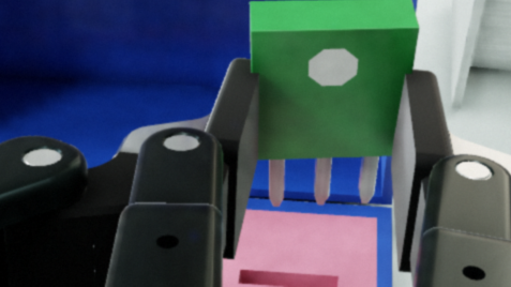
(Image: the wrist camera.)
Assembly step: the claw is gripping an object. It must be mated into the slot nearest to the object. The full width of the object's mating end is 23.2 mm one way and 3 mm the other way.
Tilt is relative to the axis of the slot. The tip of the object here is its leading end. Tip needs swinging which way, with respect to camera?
Away from the camera.
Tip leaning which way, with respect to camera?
Toward the camera.
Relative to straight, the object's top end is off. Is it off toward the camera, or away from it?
away
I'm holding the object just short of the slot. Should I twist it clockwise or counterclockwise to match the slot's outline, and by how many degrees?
Clockwise, 7.8 degrees.
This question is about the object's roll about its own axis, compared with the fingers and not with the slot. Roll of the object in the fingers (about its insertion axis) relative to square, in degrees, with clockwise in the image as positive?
-8.7°
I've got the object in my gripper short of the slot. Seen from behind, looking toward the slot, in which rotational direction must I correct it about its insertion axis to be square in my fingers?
Clockwise
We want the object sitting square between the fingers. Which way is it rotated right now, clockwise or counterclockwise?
Right now it's rotated counterclockwise, by 8.7°.
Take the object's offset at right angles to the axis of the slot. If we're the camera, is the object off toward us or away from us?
away from us
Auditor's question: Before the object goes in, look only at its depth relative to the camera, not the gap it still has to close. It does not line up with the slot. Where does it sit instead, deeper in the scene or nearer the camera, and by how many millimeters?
Deeper in the scene, 1.9 mm
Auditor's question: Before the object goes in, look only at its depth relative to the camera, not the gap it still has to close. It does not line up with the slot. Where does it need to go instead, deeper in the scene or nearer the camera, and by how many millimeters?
Nearer the camera, 1.9 mm
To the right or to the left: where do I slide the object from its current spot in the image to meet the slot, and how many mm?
To the left, 7.1 mm
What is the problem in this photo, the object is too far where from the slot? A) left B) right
B
